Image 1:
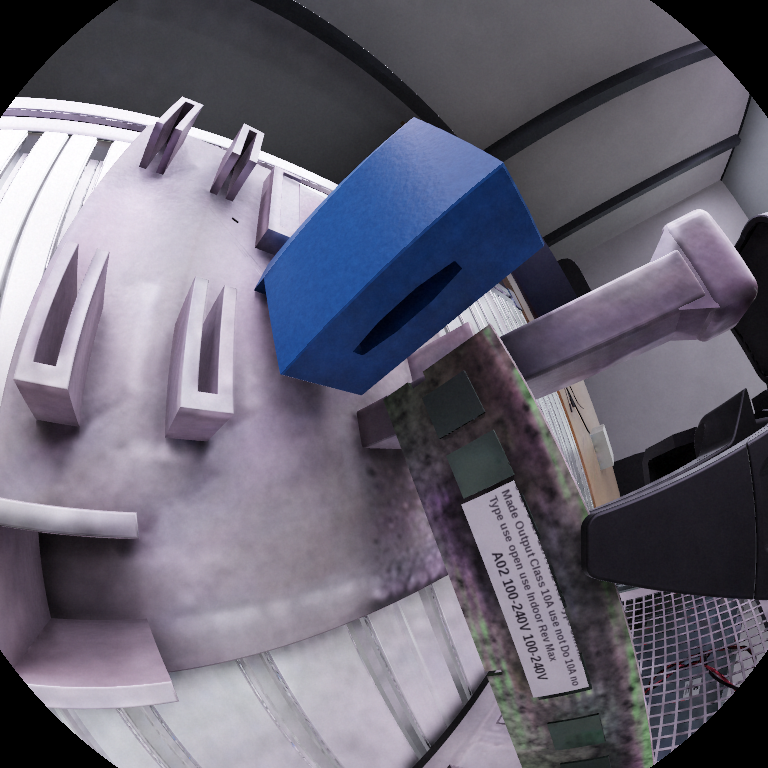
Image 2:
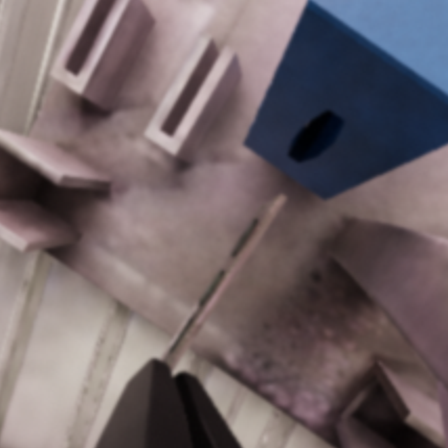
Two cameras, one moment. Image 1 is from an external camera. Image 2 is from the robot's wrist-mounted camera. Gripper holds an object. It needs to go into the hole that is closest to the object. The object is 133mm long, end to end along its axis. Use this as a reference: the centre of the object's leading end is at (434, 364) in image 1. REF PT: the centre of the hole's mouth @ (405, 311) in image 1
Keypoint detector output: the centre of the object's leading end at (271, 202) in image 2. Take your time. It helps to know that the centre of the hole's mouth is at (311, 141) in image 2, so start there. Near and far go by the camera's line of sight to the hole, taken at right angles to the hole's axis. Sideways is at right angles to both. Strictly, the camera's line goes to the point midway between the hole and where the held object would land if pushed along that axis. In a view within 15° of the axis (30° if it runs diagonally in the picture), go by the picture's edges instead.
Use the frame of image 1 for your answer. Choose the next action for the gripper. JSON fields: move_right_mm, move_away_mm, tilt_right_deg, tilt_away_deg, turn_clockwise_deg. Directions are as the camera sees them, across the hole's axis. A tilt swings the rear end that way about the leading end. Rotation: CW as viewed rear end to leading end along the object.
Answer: {"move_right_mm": 0.1, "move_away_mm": -0.3, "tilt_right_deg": 3, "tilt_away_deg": -2, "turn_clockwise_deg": 0}
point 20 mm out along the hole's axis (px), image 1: (439, 372)
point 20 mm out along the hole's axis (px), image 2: (265, 210)
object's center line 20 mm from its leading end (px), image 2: (226, 271)
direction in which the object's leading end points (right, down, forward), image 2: [0.54, -0.84, -0.07]
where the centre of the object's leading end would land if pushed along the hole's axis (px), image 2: (312, 142)
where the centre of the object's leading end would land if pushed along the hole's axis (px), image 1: (405, 312)
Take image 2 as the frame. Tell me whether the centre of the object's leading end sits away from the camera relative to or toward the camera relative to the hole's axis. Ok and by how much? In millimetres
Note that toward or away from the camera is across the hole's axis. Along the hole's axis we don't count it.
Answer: 0 mm
